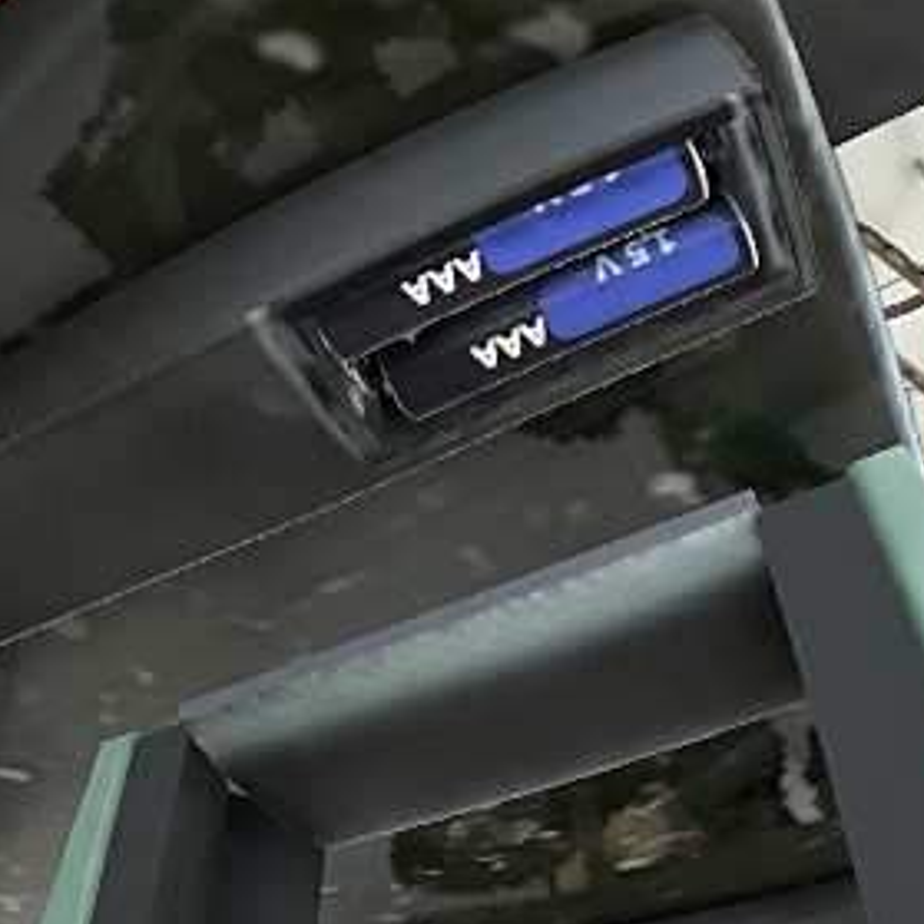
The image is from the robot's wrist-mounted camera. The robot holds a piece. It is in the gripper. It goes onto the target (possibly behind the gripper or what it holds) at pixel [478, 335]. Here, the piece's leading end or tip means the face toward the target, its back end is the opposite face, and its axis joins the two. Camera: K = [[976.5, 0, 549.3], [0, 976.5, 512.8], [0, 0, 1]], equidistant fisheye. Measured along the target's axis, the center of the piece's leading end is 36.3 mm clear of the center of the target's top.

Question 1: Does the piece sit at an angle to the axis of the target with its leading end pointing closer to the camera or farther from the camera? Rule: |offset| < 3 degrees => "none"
Farther
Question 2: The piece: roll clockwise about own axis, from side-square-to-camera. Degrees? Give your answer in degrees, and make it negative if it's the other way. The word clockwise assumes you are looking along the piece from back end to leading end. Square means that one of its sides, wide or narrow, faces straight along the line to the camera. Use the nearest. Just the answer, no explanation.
-27
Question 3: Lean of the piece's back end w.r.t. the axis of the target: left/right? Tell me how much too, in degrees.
9 degrees left
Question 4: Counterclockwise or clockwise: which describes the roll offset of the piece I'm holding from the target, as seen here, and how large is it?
Counterclockwise, 4°.
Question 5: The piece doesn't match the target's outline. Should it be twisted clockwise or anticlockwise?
clockwise
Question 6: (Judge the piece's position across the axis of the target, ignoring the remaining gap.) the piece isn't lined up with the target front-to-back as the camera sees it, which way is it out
back, away from the camera
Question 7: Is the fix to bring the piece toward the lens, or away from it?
Toward the lens, 11.8 mm.
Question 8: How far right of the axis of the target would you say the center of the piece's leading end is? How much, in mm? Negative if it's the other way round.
-6.4
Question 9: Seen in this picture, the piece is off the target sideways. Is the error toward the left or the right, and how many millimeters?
Toward the left, 6.4 mm
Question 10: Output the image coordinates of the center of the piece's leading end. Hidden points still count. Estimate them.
(502, 697)
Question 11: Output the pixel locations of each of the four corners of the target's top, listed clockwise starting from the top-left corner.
(100, 395), (776, 77), (828, 297), (244, 556)
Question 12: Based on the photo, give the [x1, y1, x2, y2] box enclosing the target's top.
[100, 77, 828, 556]
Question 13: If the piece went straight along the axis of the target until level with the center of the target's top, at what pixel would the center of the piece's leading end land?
(441, 434)
